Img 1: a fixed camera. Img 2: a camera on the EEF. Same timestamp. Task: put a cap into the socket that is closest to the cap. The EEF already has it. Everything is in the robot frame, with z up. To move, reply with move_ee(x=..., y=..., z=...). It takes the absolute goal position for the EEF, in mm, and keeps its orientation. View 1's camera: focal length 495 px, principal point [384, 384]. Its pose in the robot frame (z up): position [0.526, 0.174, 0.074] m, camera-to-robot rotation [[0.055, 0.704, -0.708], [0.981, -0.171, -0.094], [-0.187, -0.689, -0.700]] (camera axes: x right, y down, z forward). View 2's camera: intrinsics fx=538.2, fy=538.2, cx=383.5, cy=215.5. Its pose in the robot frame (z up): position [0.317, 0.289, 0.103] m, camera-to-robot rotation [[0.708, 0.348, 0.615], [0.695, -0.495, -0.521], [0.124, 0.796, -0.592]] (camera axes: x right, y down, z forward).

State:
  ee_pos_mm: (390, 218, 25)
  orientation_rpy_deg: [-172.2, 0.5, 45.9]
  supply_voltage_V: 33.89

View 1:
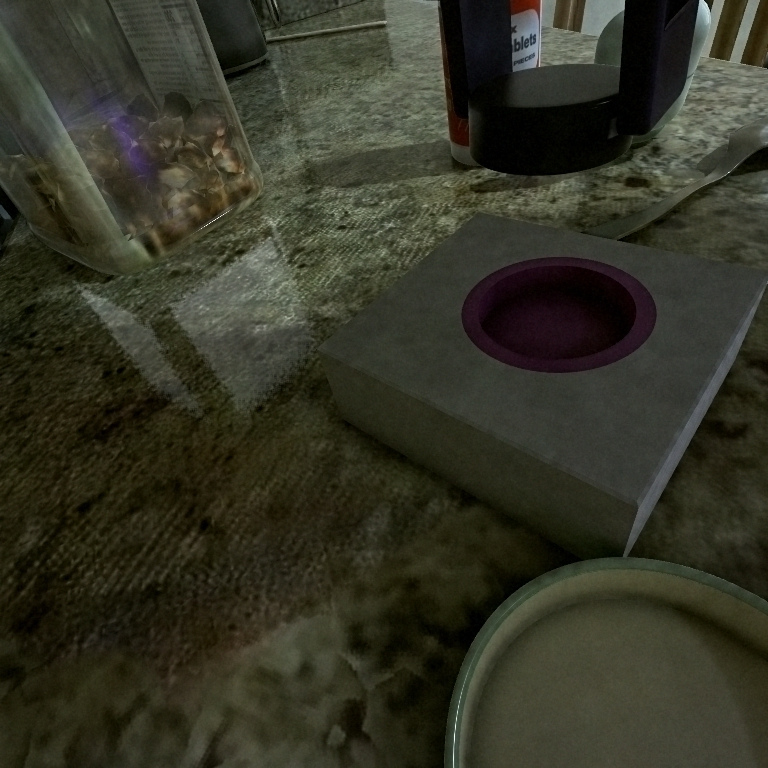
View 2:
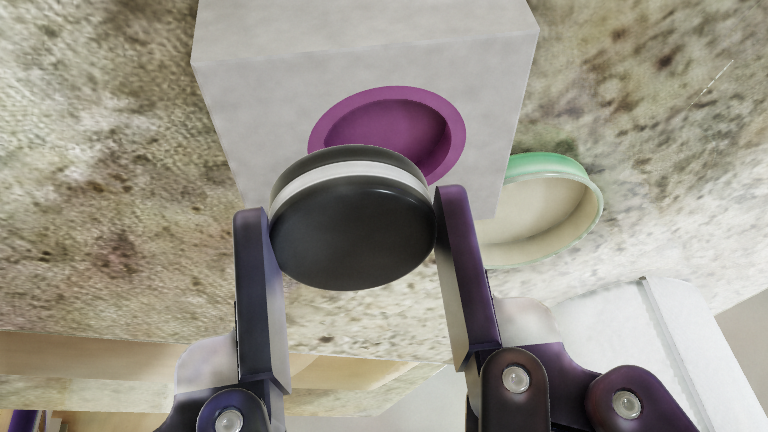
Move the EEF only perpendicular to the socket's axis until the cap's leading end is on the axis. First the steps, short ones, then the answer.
Now at (390, 218, 25)
Move by (23, -3, 0)
x: 390 + 23 = 413
y: 218 - 3 = 215
z: 25 + 0 = 25
=> move_ee(x=413, y=215, z=25)
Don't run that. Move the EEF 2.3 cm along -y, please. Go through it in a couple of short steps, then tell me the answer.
Now at (390, 218, 25)
Move by (0, -23, 0)
x: 390 + 0 = 390
y: 218 - 23 = 195
z: 25 + 0 = 25
=> move_ee(x=390, y=195, z=25)
